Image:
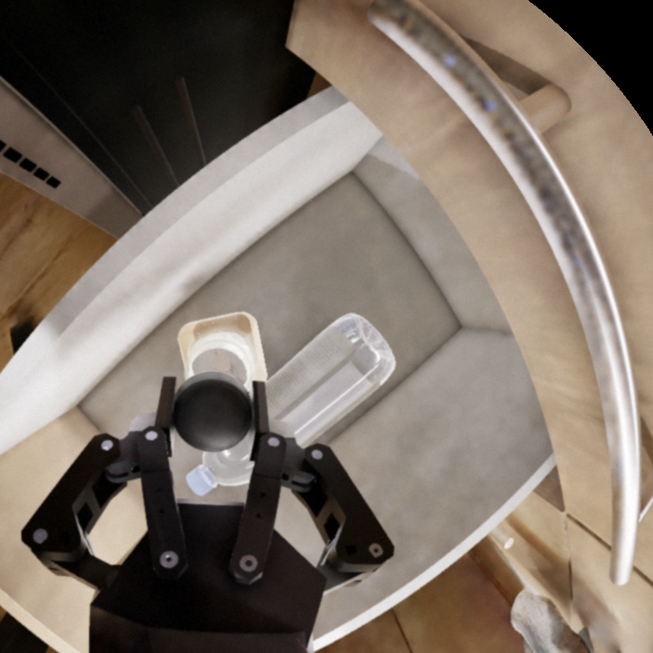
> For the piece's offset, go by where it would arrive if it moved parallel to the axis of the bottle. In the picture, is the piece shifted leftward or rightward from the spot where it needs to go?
It's shifted leftward.
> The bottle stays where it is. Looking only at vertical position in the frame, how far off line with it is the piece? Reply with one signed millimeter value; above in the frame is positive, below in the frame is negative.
-14.8 mm
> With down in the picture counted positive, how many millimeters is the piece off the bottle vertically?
14.8 mm
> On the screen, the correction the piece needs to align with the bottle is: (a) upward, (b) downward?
(a) upward
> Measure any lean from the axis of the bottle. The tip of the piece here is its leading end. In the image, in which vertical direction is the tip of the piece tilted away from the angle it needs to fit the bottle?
Up
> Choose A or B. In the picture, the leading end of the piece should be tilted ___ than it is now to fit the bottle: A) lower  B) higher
A
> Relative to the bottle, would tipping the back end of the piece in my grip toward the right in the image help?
No
